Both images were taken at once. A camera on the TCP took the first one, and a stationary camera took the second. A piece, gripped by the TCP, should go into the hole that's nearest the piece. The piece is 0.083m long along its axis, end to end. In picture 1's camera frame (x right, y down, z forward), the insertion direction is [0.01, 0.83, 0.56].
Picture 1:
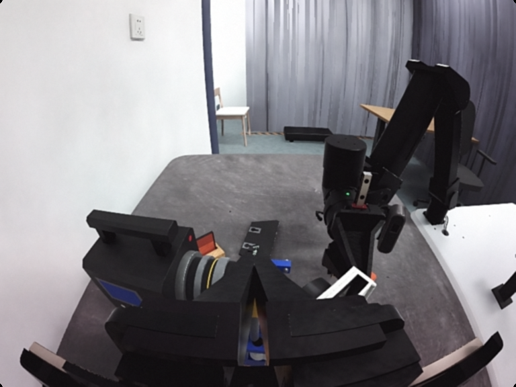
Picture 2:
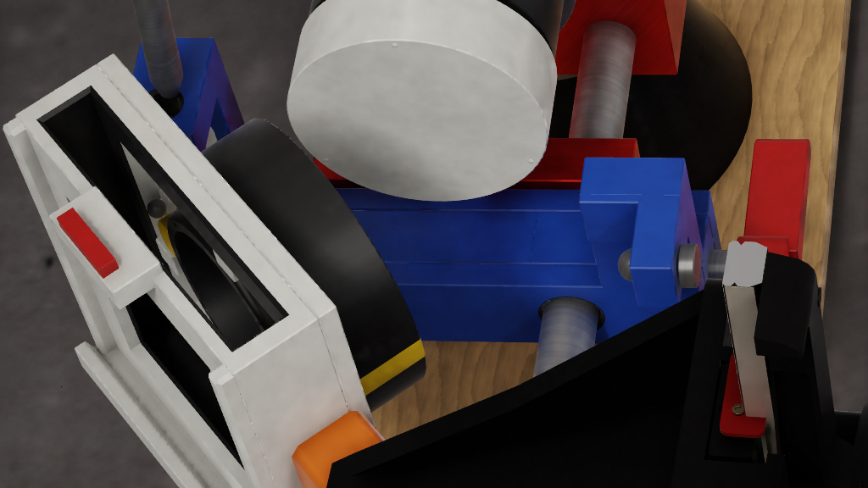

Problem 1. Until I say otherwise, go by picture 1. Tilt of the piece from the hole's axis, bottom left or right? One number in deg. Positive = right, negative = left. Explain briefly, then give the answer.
Bottom at (254, 339)
50 mm back along its center line: (253, 309)
If it were straight, that would be at (252, 316)
The difference has a component of 1.7 px right
At about 1.57 px/mm, that's 1.7 / 1.57 = 1.1 mm
Its upper end leans asin(1.1 / 50) = 1° that way, so its bottom points left
Final answer: -1
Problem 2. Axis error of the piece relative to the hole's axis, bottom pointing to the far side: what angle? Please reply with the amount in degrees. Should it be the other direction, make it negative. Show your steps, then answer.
If it were straight, the piece would be seen about 18° from end-on
It's seen about 24° from end-on
Its upper end leans 24 - 18 = 6° to the far side, so its bottom points to the near side
Final answer: -6
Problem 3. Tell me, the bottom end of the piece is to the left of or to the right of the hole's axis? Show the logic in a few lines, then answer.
Bottom at (254, 339), hole at (257, 341)
Gap along the axis ≈ 0.9 mm
Pushed straight in, it lands at (254, 339)
Its miss has a component of 3.1 px left
Scale that way ≈ 1.23 px/mm
Offset = 3.1 / 1.23 = 2.5 mm
Final answer: Left
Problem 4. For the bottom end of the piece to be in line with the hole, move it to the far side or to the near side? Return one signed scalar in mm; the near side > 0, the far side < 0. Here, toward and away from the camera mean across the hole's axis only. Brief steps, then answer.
Picture 1: bottom at (254, 339), hole at (257, 341)
Picture 2: bottom at (169, 91), hole at (161, 104)
Let g be the gap along the axis, d the offset away from picture 1's camera, and s the offset to the right in picture 1
s ≈ -2.5 mm
In picture 1 it looks 2.0 mm out along the axis: 0.3 g + 0.95 d + 0.02 s = 2.0
In picture 2 it looks 2.0 mm out along the axis: 0.66 g - 0.21 d - 0.72 s = 2.0
Solving: g = 0.9 mm, d = 1.9 mm
Final answer: 1.9
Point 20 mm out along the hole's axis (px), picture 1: (257, 334)
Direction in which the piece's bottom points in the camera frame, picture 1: [-0.01, 0.88, 0.47]
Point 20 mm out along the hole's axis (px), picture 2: (138, 43)
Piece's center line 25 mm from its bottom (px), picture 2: (153, 15)
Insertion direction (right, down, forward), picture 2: [0.17, 0.59, 0.79]
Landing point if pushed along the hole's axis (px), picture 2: (170, 94)
